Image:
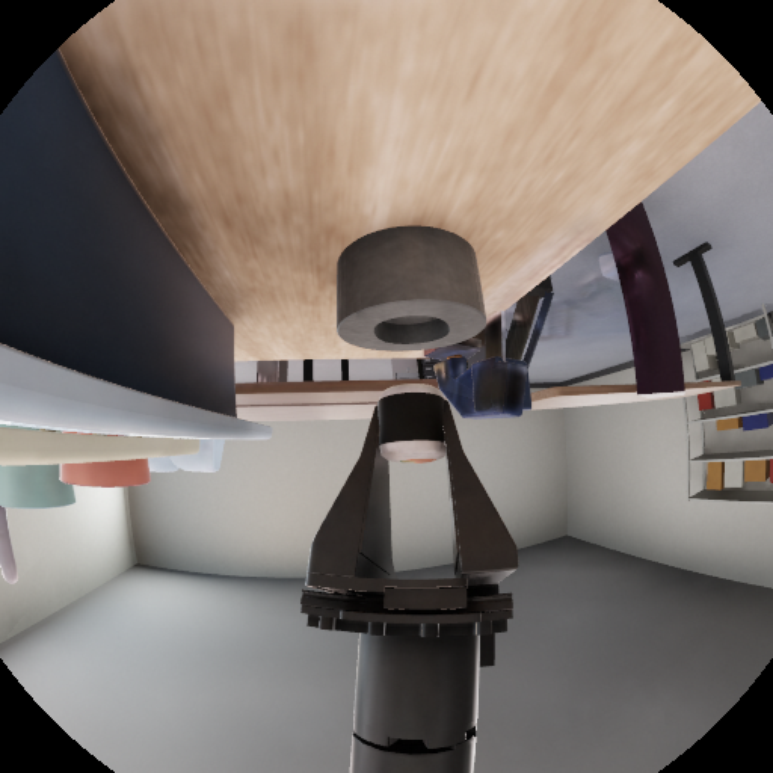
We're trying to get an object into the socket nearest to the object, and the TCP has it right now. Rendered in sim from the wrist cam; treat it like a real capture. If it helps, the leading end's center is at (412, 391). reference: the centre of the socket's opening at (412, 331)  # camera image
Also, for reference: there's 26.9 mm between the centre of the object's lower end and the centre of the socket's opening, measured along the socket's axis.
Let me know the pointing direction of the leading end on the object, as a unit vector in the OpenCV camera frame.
[-0.02, -0.94, 0.33]
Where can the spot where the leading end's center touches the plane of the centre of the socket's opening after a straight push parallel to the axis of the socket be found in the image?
(408, 339)
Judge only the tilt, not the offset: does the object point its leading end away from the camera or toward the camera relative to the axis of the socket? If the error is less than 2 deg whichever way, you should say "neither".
away
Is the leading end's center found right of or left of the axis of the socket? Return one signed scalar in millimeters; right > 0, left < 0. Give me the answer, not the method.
-2.0
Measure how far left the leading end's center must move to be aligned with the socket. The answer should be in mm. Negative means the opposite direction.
-2.0
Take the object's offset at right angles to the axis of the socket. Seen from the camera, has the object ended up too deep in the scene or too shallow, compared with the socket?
Too deep
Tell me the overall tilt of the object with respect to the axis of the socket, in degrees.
10
